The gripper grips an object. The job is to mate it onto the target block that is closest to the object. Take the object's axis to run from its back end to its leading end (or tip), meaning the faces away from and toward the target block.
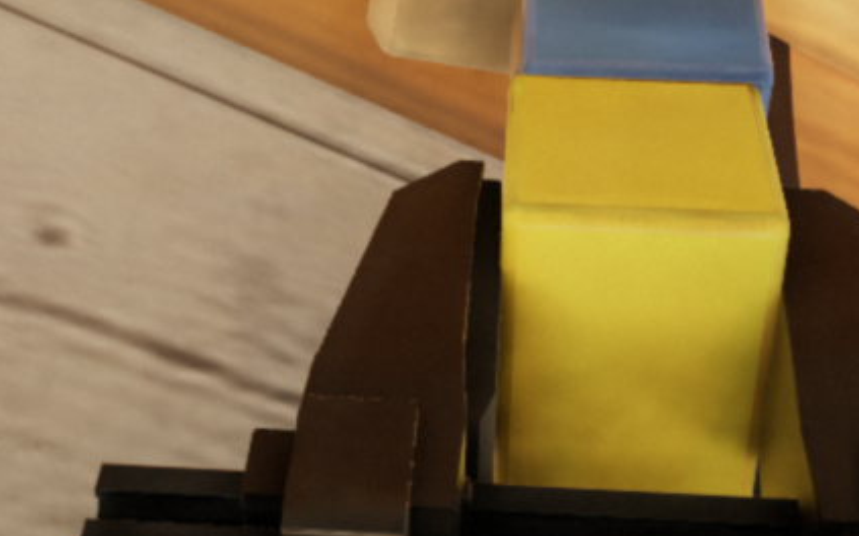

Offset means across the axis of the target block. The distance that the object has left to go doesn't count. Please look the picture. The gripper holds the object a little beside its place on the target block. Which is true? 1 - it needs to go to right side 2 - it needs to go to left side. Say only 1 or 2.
1

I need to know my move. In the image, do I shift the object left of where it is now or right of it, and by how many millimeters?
Right of it, 1.7 mm

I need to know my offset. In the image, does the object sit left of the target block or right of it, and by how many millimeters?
Left of it, 1.7 mm

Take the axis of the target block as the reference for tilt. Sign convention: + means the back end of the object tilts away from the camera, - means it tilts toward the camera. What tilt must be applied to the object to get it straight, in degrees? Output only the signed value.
+10.5

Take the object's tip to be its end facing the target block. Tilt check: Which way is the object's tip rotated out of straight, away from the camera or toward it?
The tip is rotated 10.5° away from the camera.
